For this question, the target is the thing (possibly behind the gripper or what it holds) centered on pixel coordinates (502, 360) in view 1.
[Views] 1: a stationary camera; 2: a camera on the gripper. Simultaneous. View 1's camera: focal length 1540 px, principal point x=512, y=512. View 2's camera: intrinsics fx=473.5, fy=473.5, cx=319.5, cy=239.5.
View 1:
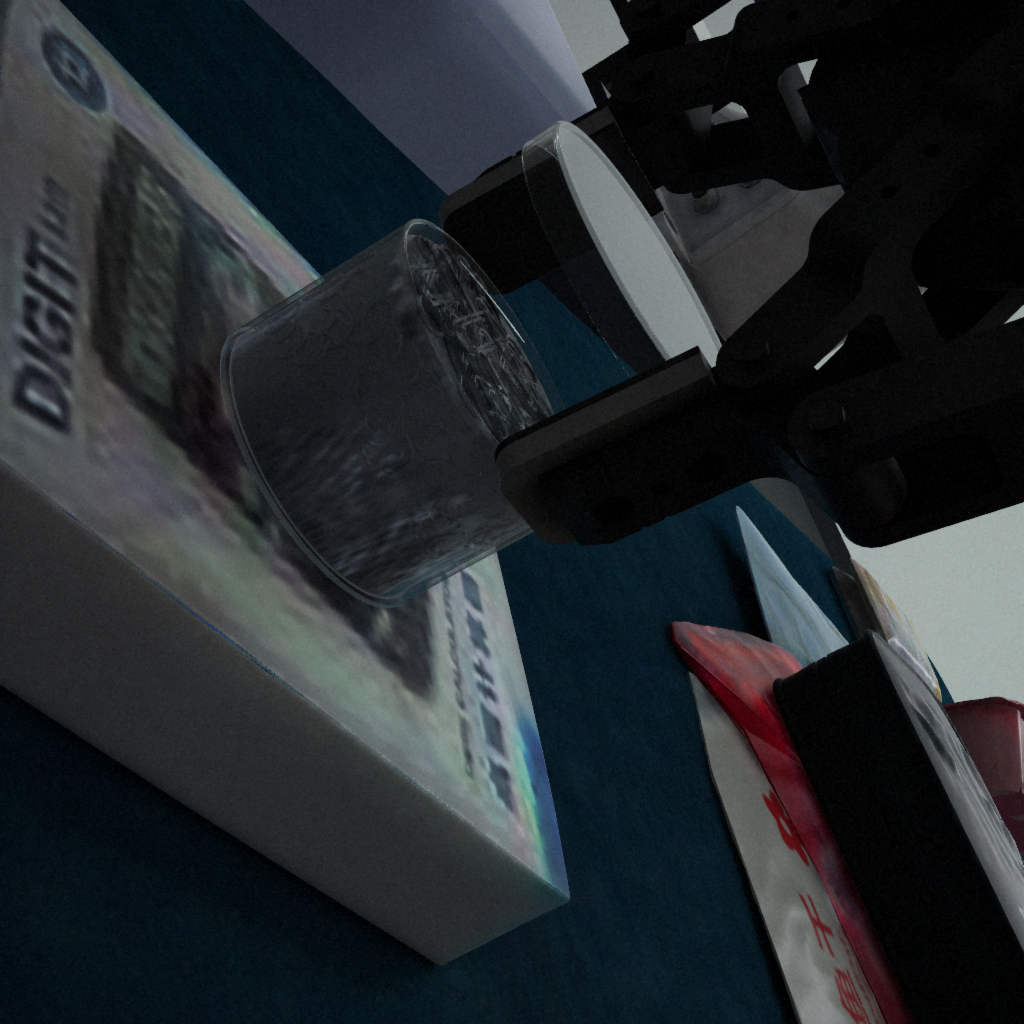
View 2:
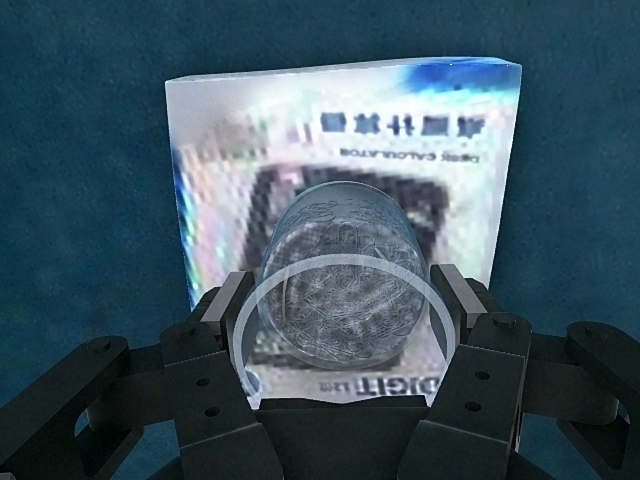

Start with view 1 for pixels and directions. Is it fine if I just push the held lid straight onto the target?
Yes. It's lined up and straight, so slide it straight on.
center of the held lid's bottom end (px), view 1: x=618, y=293
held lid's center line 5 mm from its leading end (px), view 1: x=643, y=278
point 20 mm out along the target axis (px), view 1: x=599, y=303
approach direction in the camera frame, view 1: [-0.84, 0.46, 0.29]
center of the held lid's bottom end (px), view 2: x=343, y=339
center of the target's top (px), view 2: x=343, y=298
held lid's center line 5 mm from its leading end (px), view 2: x=343, y=351
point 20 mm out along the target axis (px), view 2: x=343, y=333
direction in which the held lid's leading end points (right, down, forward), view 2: [0.03, -0.41, 0.91]
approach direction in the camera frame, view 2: [0.04, -0.38, 0.92]
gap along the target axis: 23.7 mm
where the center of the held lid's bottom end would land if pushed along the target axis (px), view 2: x=342, y=298
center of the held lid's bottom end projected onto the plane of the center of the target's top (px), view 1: x=502, y=361
